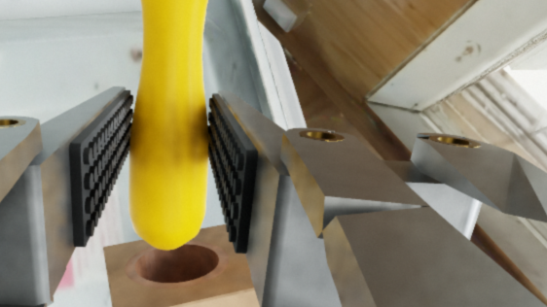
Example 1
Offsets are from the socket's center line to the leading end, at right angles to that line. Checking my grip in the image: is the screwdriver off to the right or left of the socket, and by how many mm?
Left, 3.0 mm

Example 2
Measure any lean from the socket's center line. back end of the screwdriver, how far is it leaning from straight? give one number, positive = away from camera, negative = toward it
-15°

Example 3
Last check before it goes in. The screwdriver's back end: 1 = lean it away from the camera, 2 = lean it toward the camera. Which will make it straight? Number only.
1

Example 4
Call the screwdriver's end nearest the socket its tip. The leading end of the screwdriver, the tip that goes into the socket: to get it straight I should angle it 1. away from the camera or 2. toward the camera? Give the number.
2

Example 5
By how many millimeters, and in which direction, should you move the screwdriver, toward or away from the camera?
1.9 mm away from the camera

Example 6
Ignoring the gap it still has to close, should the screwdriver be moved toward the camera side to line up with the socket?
No

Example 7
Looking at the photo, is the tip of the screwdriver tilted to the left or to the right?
To the left.

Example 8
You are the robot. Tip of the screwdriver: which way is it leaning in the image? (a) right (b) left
b
